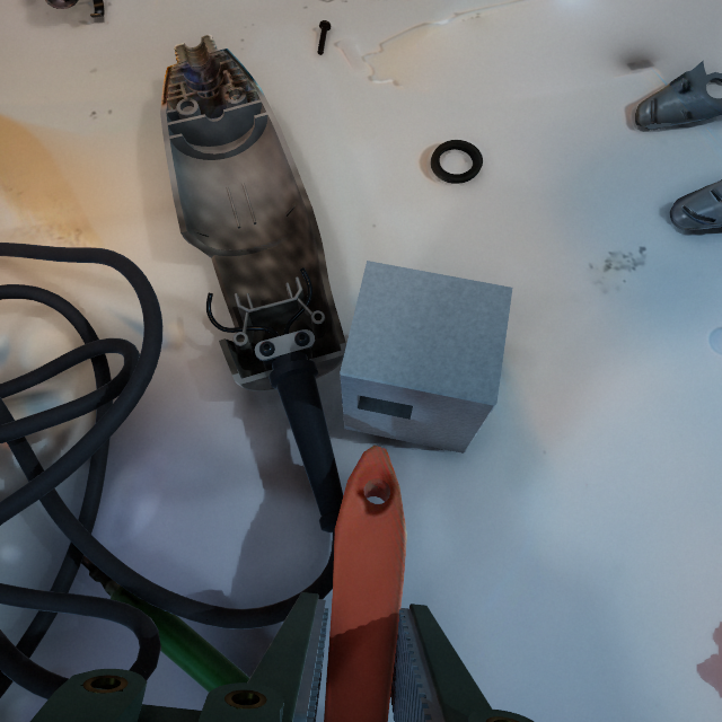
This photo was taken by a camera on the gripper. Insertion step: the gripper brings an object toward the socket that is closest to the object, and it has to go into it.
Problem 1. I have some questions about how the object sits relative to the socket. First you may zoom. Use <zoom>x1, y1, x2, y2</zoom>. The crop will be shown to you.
<zoom>300, 340, 650, 690</zoom>
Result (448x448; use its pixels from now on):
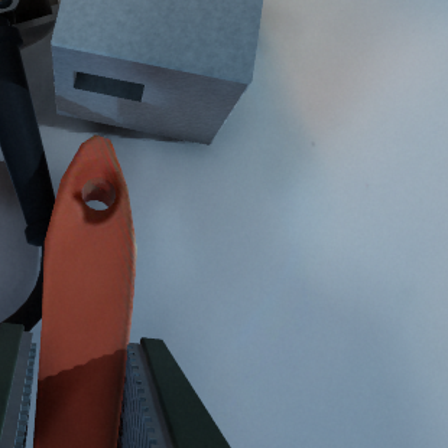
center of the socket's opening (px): (107, 86)
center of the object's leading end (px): (98, 147)
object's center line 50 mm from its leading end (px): (72, 360)
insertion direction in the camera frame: [0.21, -0.91, 0.37]
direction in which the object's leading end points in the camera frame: [0.12, -0.80, 0.59]
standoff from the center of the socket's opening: 14.7 mm
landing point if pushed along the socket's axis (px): (110, 91)
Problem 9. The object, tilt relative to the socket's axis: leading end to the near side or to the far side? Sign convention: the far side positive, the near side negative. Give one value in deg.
14.7
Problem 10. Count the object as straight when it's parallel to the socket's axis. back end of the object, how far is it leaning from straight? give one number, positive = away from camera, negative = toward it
-14.7°
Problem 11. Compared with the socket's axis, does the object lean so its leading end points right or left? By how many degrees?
left, 4.2 deg
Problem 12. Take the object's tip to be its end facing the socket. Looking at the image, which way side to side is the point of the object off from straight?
Left
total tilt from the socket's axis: 15.3 deg
